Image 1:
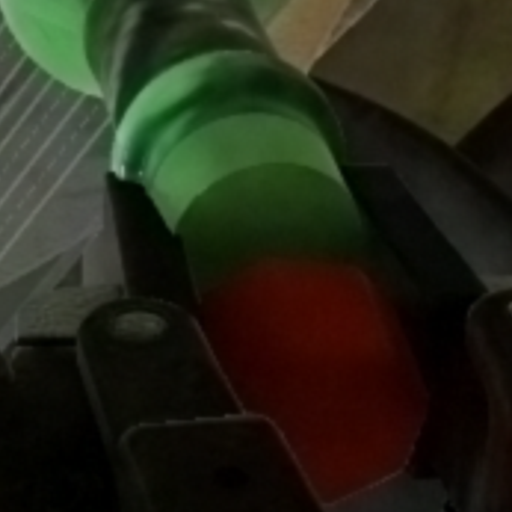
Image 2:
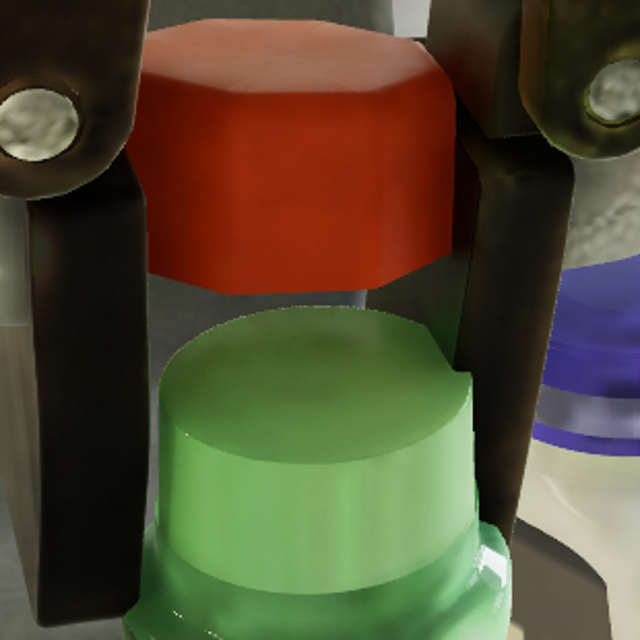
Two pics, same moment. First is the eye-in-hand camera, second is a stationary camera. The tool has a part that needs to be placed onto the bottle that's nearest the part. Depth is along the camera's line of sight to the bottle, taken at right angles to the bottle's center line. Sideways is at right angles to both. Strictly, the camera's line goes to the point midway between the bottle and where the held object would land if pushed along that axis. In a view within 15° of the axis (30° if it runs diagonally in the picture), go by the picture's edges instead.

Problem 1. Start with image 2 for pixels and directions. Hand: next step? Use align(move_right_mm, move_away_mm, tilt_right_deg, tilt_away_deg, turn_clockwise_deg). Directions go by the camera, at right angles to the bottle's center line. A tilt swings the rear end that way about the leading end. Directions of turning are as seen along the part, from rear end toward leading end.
align(2.5, -6.6, -2, -8, 0)
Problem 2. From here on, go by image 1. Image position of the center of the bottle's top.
(266, 247)
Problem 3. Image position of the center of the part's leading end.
(287, 341)
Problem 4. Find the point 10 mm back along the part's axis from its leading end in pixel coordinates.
(306, 410)
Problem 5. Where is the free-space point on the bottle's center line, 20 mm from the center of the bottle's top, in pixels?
(317, 358)
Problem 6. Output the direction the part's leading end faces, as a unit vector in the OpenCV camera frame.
[-0.02, -0.59, 0.81]
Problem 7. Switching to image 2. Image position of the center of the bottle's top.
(317, 378)
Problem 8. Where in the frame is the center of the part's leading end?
(278, 235)
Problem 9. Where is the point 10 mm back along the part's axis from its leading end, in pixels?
(279, 101)
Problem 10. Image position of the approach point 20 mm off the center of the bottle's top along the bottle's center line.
(312, 121)
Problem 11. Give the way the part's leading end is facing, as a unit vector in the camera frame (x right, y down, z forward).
[-0.08, 0.94, 0.32]
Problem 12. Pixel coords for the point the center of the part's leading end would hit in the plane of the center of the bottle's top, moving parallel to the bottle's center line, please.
(281, 333)
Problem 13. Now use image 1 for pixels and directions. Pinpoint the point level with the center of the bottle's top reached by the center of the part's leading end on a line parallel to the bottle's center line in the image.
(268, 298)
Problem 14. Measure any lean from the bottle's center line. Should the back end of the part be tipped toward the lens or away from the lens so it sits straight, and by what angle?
Toward the lens, 5°
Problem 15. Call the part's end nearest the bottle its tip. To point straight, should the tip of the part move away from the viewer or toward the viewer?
away
